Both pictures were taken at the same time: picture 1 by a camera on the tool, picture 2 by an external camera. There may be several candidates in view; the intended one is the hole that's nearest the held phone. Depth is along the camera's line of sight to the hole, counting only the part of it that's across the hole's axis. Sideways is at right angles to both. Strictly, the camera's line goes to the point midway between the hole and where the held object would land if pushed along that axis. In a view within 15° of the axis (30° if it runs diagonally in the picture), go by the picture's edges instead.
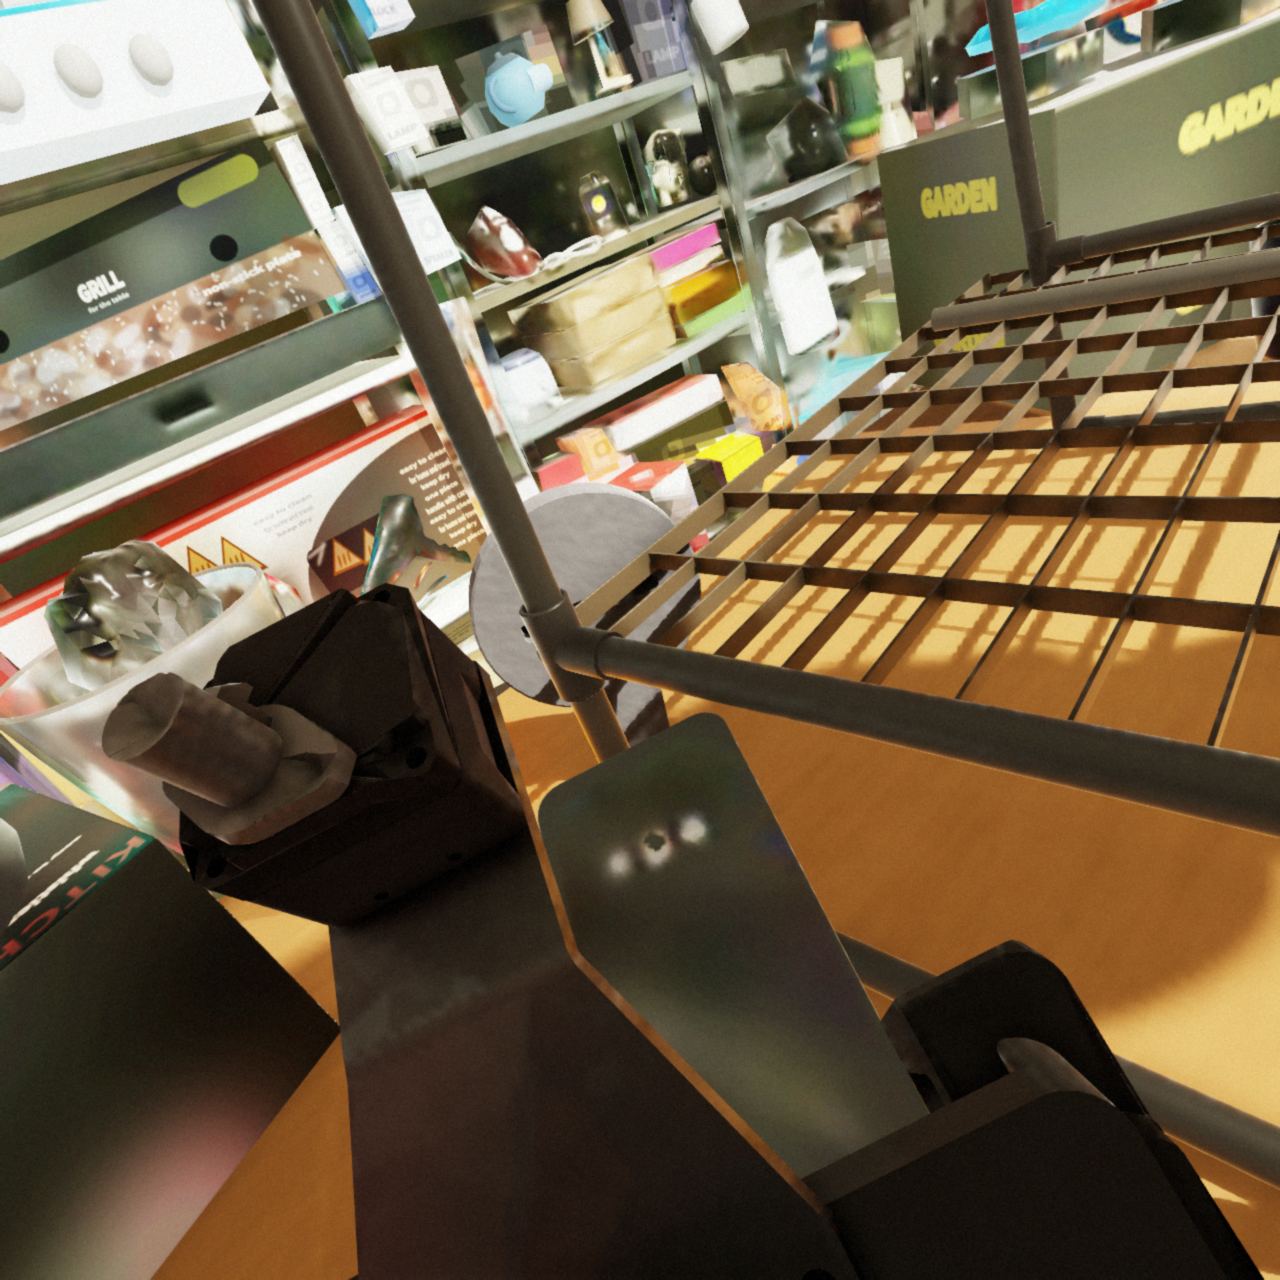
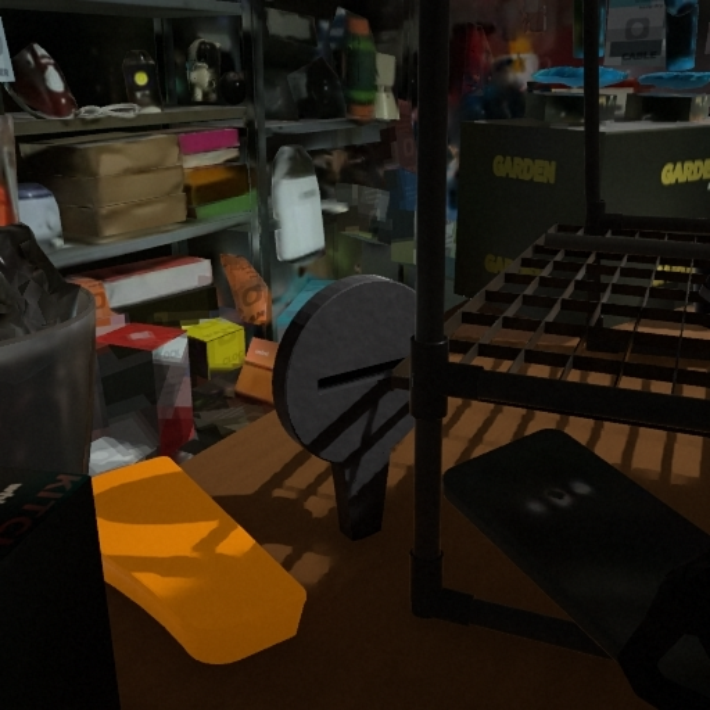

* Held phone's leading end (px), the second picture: x=495, y=454
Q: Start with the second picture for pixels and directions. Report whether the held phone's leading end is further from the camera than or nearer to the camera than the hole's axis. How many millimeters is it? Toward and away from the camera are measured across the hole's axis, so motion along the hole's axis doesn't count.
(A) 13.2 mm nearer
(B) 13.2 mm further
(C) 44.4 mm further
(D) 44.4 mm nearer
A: A
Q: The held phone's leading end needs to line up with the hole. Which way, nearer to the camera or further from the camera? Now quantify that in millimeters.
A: 13.2 mm further
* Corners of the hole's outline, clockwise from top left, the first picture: x=519, y=627, x=653, y=567, x=660, y=585, x=527, y=644
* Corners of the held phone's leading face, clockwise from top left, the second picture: x=442, y=469, x=546, y=425, x=544, y=441, x=441, y=485
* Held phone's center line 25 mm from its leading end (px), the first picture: x=647, y=811
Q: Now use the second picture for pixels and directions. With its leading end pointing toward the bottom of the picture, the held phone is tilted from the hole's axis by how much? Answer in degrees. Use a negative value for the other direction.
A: -10
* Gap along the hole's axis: 120.4 mm
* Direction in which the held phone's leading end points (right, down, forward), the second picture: [-0.50, -0.43, 0.75]
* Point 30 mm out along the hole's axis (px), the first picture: x=605, y=632
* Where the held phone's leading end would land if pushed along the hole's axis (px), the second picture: x=348, y=377
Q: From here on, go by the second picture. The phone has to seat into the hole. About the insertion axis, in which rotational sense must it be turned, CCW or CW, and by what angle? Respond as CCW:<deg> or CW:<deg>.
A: CW:8
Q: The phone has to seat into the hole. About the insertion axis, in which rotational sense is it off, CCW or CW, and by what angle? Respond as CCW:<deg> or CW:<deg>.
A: CCW:8
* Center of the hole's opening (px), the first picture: x=590, y=606
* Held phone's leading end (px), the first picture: x=628, y=756
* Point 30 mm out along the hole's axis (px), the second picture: x=400, y=390
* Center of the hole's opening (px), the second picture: x=368, y=374
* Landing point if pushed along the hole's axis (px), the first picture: x=561, y=616
